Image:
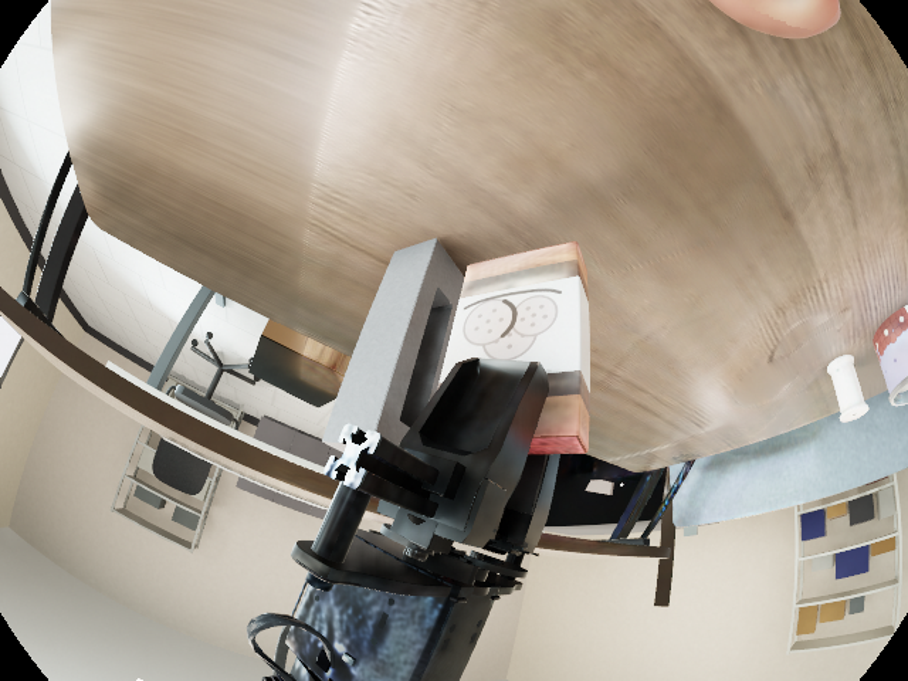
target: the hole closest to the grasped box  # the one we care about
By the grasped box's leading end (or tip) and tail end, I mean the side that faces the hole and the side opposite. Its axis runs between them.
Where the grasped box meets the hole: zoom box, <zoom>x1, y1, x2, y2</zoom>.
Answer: <zoom>220, 170, 650, 600</zoom>
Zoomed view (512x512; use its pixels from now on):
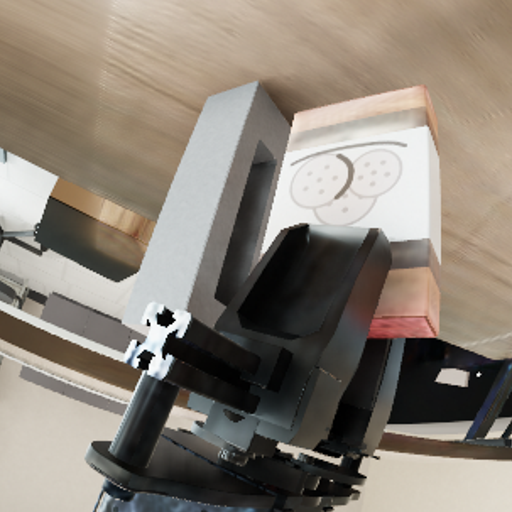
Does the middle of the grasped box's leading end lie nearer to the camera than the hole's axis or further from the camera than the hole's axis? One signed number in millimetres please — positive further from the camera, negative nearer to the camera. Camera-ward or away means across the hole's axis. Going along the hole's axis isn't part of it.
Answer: -30.4
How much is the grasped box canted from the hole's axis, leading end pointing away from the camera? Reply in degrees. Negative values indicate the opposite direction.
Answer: -1
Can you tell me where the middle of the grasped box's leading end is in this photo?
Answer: (285, 212)
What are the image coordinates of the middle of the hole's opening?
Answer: (249, 220)
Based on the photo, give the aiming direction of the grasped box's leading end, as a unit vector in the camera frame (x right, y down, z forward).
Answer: [-0.86, 0.12, 0.49]
